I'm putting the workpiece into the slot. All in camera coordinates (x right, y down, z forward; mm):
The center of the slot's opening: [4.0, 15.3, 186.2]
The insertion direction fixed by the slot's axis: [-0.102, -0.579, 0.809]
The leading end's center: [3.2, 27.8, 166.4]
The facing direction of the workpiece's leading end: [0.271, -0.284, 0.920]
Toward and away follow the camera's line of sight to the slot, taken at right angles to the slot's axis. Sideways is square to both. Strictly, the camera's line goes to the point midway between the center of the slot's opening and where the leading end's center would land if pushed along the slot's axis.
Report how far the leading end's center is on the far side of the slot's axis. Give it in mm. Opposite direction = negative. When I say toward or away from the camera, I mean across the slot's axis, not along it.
-1.8

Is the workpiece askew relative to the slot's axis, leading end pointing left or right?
Right

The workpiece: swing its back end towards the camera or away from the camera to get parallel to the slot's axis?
Away

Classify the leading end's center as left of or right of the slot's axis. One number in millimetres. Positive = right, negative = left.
-2.9
